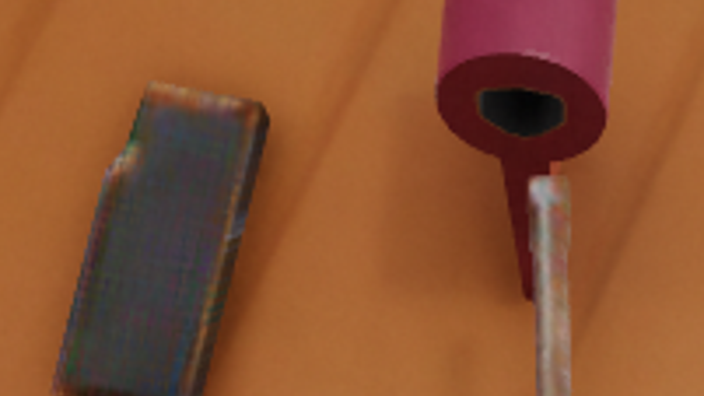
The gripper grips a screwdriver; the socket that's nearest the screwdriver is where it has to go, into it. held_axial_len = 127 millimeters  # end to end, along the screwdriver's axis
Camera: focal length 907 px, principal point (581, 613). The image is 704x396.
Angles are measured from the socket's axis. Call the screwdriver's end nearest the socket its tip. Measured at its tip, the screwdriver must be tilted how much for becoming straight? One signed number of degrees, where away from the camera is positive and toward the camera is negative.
-10°
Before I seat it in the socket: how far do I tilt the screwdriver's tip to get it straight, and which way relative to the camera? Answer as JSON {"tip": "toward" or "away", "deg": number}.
{"tip": "toward", "deg": 10}
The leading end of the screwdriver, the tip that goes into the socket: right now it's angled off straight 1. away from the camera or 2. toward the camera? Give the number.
1
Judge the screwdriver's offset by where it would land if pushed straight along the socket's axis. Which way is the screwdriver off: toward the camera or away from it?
Away from the camera, 2.5 mm.
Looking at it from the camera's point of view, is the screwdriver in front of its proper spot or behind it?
behind
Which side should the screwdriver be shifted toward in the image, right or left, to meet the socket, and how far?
Left, 4.1 mm
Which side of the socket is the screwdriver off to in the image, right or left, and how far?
Right, 4.1 mm
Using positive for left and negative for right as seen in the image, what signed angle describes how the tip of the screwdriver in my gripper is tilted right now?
5°
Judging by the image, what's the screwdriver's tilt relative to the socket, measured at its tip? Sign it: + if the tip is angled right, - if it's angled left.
-5°
